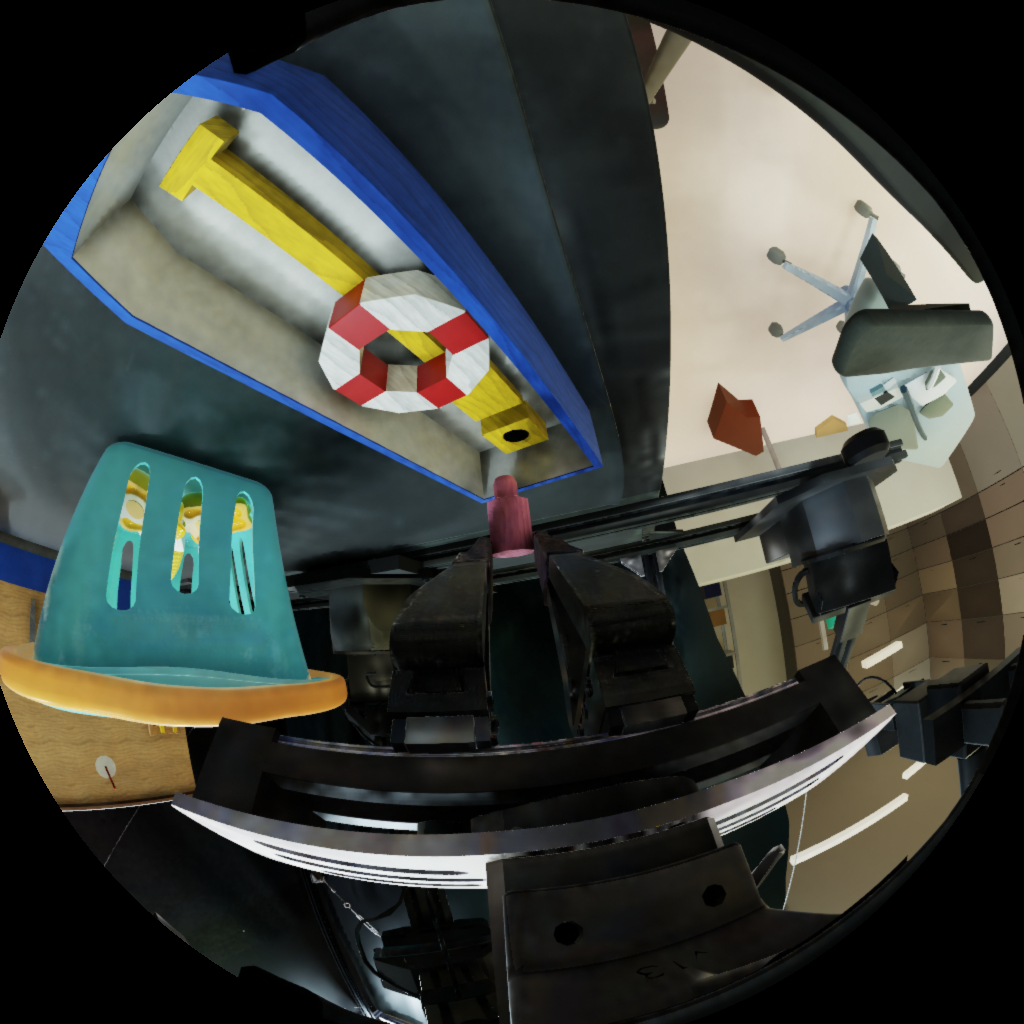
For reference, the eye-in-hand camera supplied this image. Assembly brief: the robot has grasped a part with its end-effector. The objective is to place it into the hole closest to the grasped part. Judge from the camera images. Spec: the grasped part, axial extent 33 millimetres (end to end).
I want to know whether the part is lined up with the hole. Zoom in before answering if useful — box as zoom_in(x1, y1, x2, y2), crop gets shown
zoom_in(420, 410, 620, 610)
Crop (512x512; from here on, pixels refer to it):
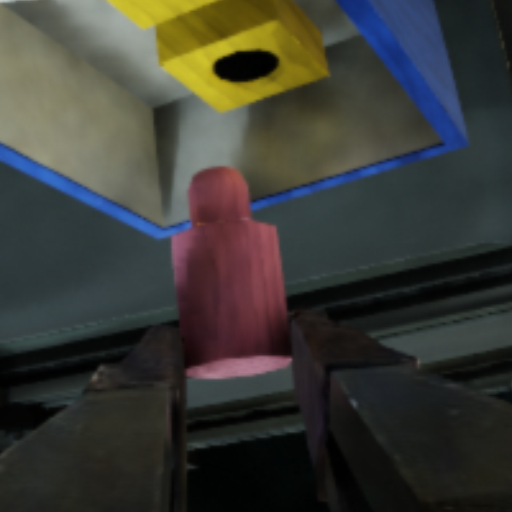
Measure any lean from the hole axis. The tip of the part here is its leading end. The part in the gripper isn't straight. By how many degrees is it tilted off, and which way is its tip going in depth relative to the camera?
3°, tip toward the camera
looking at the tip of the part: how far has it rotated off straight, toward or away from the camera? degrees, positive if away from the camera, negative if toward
-3°
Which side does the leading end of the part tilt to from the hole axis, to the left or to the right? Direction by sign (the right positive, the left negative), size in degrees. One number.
1
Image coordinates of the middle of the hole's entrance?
[246, 70]
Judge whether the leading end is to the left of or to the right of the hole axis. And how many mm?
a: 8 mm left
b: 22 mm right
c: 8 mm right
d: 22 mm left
a
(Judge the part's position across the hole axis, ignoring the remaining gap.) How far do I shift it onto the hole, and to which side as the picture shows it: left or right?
8 mm to the right
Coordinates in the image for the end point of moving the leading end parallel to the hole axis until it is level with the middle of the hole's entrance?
[205, 91]
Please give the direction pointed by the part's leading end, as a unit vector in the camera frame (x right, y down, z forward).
[-0.11, -0.96, 0.27]
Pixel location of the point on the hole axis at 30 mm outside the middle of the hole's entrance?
[270, 234]
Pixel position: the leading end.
[215, 174]
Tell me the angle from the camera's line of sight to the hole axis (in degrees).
60
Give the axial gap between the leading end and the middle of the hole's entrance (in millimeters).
16
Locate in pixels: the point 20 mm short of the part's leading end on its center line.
[228, 289]
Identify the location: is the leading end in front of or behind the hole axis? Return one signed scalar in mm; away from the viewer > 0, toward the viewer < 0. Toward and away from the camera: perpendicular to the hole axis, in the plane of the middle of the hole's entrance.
5
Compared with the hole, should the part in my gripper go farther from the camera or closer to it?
It should go closer to the camera.
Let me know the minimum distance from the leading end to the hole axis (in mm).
9
